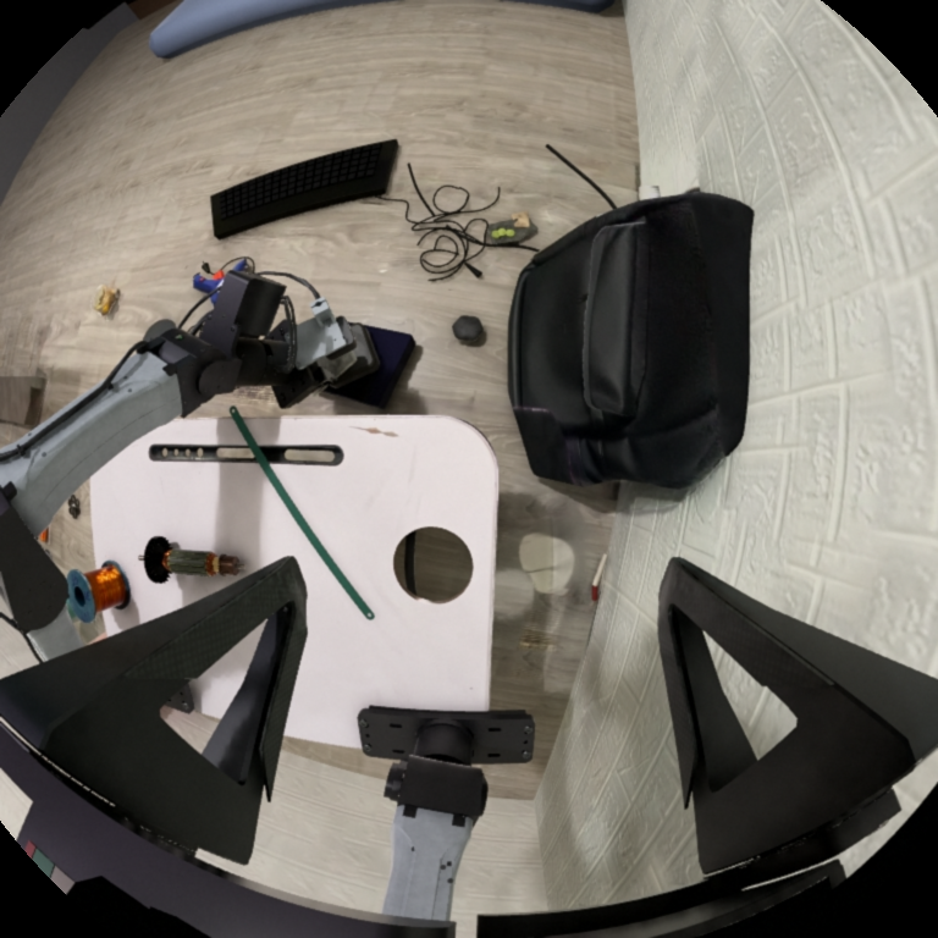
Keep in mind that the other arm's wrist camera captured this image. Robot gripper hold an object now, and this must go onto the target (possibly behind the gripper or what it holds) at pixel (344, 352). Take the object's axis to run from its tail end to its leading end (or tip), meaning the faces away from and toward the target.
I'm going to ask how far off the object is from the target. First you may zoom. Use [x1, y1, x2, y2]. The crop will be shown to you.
[250, 290, 410, 450]
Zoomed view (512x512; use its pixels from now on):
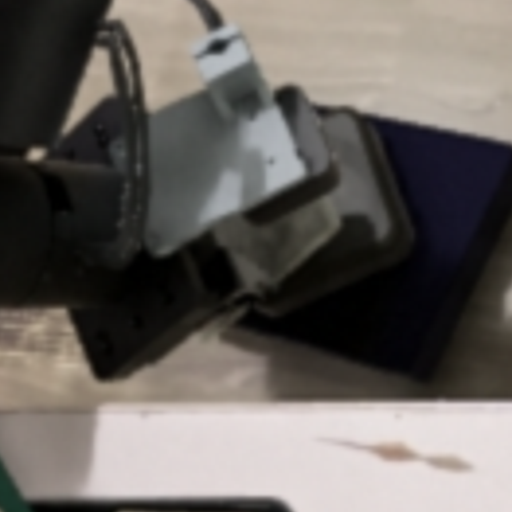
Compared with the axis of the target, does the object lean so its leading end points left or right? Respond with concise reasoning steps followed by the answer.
Leading end at [252, 240]
10 mm back along its center line: [237, 241]
If it were straight, that would be at [244, 235]
The difference has a component of 7.1 px left
At about 2.0 px/mm, that's 7.1 / 2.0 = 3.6 mm
Its tail end leans asin(3.6 / 10) = 21° that way, so its leading end points right
Final answer: right
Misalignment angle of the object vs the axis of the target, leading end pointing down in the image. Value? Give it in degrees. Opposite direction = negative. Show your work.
Leading end at [252, 240]
10 mm back along its center line: [237, 241]
If it were straight, that would be at [244, 235]
The difference has a component of 4.5 px down in the image
At about 2.12 px/mm, that's 4.5 / 2.12 = 2.1 mm
Its tail end leans asin(2.1 / 10) = 12° that way, so its leading end points up in the image
Final answer: -12
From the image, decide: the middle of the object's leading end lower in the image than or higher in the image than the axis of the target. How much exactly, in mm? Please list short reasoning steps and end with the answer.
Leading end at [252, 240], target at [299, 201]
Gap along the axis ≈ 33.2 mm
Pushed straight on, it lands at [276, 256]
Its miss has a component of 53.8 px down in the image
Scale that way ≈ 1.97 px/mm
Offset = 53.8 / 1.97 = 27.3 mm
Final answer: lower, 27.3 mm
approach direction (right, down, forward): [0.04, -0.01, 1.00]
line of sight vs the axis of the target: 25°
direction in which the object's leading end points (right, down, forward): [0.39, -0.22, 0.90]
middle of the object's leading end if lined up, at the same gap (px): [276, 183]
